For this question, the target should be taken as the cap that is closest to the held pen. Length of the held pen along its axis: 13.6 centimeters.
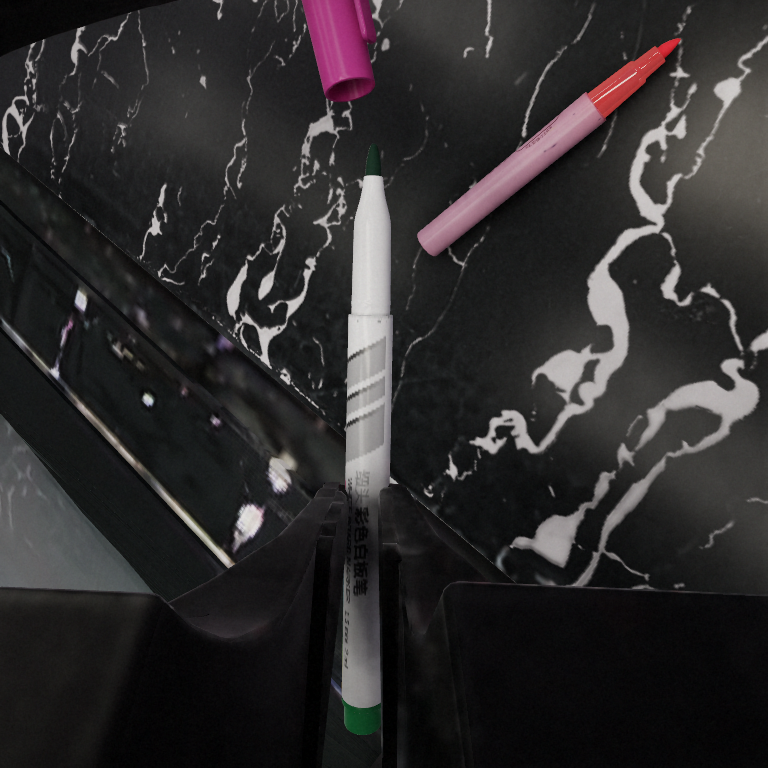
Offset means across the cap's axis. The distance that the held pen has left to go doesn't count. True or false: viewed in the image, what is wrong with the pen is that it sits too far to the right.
True

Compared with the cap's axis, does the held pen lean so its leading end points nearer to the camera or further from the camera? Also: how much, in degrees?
nearer, 7°

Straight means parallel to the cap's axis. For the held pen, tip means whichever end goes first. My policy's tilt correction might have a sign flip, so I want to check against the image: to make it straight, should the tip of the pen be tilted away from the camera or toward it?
The tip should be tilted away from the camera.

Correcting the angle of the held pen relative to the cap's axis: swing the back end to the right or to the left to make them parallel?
right

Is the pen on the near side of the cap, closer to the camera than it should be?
No
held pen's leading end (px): x=374, y=143
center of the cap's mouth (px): x=350, y=90
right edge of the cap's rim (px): x=371, y=84
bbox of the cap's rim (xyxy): [328, 78, 371, 100]
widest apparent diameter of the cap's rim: 45 px
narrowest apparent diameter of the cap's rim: 20 px
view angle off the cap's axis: 66°
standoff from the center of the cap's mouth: 10.9 mm
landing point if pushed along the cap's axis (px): x=362, y=92
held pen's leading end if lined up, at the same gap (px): x=362, y=141
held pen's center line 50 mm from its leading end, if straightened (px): x=426, y=373
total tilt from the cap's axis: 16°
